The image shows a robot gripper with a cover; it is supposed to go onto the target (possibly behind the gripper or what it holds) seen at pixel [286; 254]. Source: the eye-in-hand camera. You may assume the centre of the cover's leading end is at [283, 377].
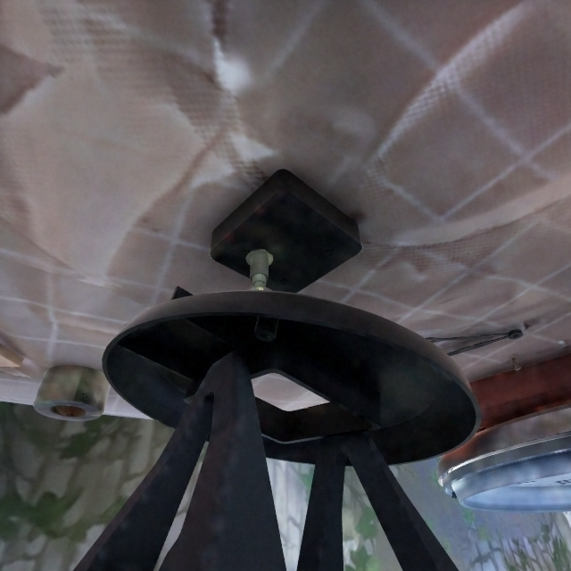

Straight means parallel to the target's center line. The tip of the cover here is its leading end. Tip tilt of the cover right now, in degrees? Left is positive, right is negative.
-10.3°
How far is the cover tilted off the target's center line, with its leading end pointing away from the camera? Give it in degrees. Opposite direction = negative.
1.2
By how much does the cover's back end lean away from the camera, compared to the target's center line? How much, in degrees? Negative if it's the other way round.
-1.2
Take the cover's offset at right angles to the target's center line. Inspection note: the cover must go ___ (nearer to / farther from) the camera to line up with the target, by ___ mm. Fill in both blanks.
Nearer to, 22 mm
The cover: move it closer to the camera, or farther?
Closer
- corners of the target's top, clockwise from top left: [204, 257], [282, 188], [367, 250], [288, 300]
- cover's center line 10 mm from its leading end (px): [279, 402]
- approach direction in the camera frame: [-0.03, -0.80, 0.60]
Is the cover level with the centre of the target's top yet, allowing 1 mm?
no
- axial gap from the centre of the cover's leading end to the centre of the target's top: 43 mm
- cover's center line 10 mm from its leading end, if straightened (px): [284, 403]
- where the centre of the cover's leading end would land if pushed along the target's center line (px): [280, 287]
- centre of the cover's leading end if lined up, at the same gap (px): [290, 349]
